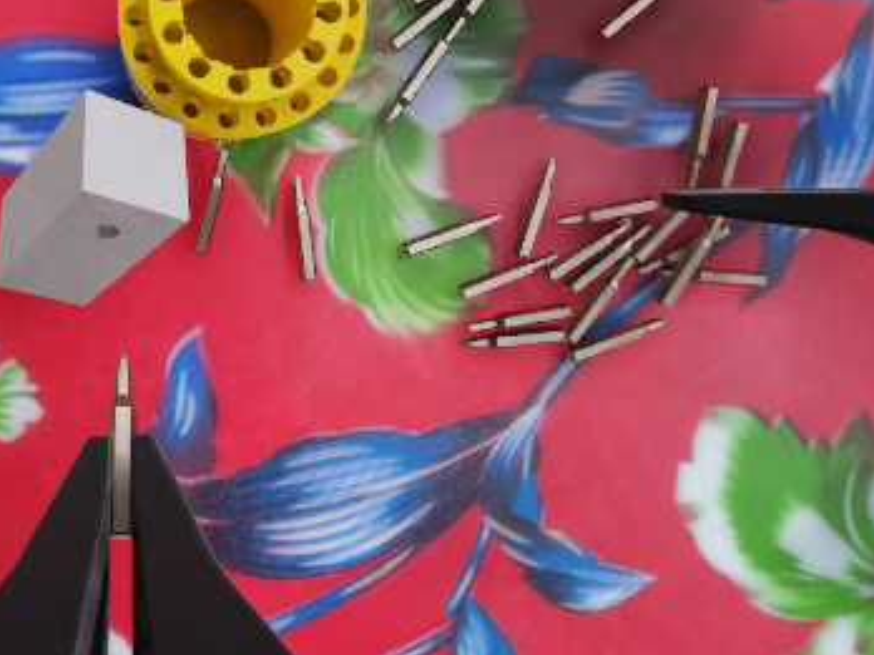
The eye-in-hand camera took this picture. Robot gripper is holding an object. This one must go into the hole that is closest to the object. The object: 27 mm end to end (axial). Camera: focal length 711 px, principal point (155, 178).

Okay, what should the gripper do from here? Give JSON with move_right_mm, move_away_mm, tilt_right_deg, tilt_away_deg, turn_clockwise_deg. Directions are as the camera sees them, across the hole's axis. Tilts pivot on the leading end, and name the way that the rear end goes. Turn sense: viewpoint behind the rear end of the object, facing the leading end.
{"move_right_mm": -3.6, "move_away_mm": -0.2, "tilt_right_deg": 1, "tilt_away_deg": -1, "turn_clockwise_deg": 0}
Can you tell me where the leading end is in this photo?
(124, 354)
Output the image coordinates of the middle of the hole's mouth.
(104, 231)
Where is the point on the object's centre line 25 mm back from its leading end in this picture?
(121, 521)
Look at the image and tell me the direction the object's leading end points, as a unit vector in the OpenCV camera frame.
[-0.01, -0.84, 0.55]
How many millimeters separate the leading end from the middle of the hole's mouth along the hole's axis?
23 mm
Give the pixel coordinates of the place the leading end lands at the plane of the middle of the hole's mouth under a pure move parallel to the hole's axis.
(124, 232)
